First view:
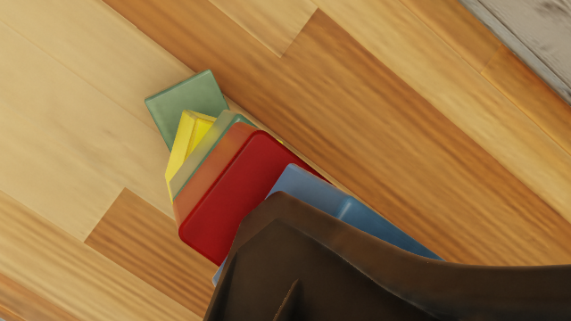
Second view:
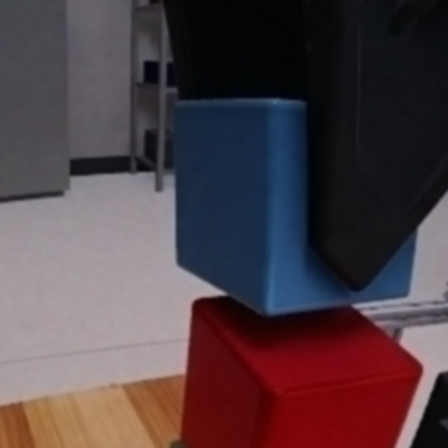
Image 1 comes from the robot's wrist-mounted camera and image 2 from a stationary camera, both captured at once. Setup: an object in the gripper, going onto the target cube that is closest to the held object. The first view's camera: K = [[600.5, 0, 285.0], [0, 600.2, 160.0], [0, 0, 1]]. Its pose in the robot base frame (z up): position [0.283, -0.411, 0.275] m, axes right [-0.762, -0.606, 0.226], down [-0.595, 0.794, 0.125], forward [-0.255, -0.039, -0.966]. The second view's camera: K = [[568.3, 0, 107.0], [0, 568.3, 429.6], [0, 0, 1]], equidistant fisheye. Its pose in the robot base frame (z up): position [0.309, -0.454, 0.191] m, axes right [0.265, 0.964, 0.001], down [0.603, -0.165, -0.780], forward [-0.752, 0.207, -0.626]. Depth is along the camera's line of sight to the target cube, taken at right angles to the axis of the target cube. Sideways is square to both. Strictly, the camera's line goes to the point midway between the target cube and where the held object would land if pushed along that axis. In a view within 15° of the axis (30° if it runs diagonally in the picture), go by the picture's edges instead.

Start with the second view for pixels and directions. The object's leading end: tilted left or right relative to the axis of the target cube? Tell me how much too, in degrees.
5° right
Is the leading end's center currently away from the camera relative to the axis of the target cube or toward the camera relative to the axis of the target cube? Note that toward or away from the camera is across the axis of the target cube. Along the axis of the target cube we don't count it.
Away
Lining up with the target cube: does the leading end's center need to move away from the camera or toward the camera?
Toward
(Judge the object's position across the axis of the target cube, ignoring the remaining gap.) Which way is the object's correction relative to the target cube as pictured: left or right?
Right
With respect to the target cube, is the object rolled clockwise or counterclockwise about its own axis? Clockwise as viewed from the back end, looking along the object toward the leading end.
Counterclockwise
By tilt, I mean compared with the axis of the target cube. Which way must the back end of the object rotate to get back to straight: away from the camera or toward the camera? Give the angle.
Toward the camera, 6°
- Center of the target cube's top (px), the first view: (269, 220)
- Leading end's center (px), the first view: (302, 252)
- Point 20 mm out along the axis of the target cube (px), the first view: (291, 244)
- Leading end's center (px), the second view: (289, 280)
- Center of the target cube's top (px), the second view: (306, 329)
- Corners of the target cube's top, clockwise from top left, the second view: (185, 296), (329, 285), (432, 369), (272, 395)
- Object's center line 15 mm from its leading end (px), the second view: (294, 191)
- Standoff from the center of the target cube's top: 4.5 mm
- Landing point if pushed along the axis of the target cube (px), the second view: (285, 304)
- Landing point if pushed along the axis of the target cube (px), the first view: (297, 247)
